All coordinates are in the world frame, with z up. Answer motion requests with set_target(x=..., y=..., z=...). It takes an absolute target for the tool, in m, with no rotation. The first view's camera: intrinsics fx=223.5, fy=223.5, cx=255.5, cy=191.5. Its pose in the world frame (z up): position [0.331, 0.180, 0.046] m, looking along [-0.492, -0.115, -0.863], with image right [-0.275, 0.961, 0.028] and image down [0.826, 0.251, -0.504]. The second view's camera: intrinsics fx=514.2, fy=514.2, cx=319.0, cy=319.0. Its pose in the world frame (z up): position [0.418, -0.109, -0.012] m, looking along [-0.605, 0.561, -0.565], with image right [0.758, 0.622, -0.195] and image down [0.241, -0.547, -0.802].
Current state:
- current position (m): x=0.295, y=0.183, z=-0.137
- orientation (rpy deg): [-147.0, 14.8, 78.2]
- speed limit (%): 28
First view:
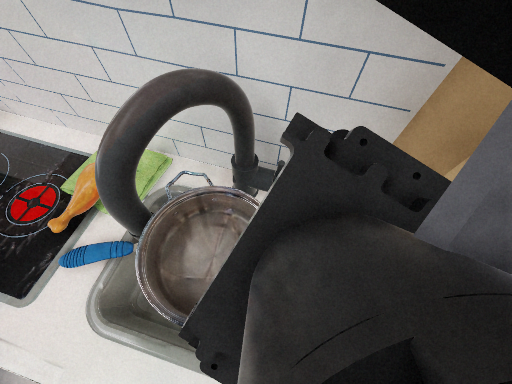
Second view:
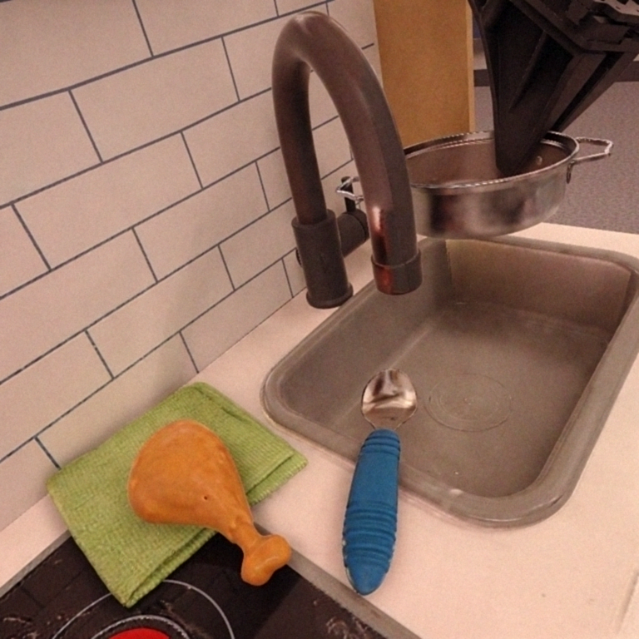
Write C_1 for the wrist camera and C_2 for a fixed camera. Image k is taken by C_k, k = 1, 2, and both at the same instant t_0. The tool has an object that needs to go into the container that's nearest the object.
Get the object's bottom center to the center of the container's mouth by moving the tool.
set_target(x=0.291, y=0.173, z=-0.212)
